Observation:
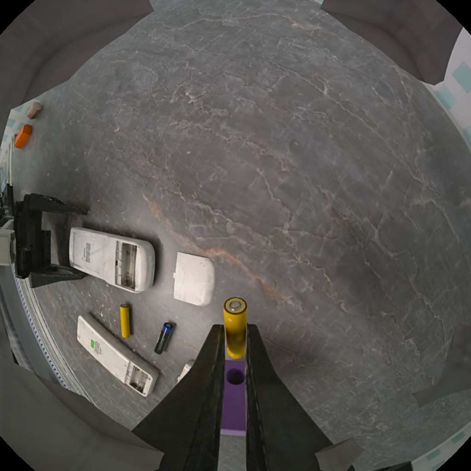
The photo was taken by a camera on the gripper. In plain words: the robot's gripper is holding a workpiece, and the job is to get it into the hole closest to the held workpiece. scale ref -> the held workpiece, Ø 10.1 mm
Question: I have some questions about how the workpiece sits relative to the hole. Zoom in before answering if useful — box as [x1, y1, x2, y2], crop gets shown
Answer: [180, 300, 290, 410]
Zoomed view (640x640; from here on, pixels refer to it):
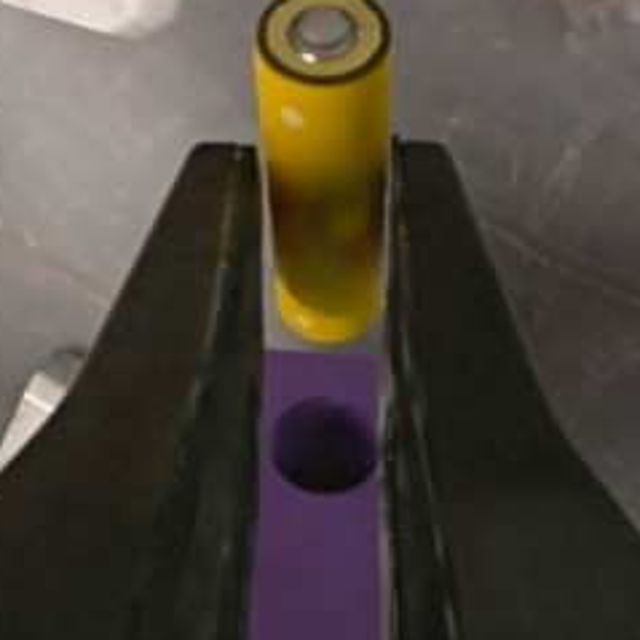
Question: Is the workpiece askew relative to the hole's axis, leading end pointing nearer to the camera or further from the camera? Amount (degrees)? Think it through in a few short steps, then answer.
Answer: Leading end at (330, 303)
30 mm back along its center line: (325, 131)
If it were straight, that would be at (334, 125)
The difference has a component of 5.5 px nearer to the camera
At about 9.76 px/mm, that's 5.5 / 9.76 = 0.6 mm
Its back end leans asin(0.6 / 30) = 1° that way, so its leading end points further from the camera
Answer: further, 1 degree
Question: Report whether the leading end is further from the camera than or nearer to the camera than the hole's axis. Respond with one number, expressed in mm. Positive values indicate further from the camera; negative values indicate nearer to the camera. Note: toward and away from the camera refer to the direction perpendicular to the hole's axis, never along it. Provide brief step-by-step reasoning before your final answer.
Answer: Leading end at (330, 303), hole at (326, 444)
Gap along the axis ≈ 50.0 mm
Pushed straight in, it lands at (325, 478)
Its miss has a component of 34.6 px nearer to the camera
Scale that way ≈ 6.65 px/mm
Offset = 34.6 / 6.65 = 5.2 mm
Answer: -5.2
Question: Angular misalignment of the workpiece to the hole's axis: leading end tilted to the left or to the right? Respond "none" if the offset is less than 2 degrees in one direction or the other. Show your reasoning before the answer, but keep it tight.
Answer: Leading end at (330, 303)
30 mm back along its center line: (325, 131)
If it were straight, that would be at (334, 125)
The difference has a component of 8.2 px to the left
At about 12.57 px/mm, that's 8.2 / 12.57 = 0.7 mm
Its back end leans asin(0.7 / 30) = 1° that way, so its leading end points to the right
Answer: none
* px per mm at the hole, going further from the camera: 6.6
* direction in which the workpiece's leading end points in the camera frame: [0.01, 0.86, 0.51]
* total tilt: 2 degrees
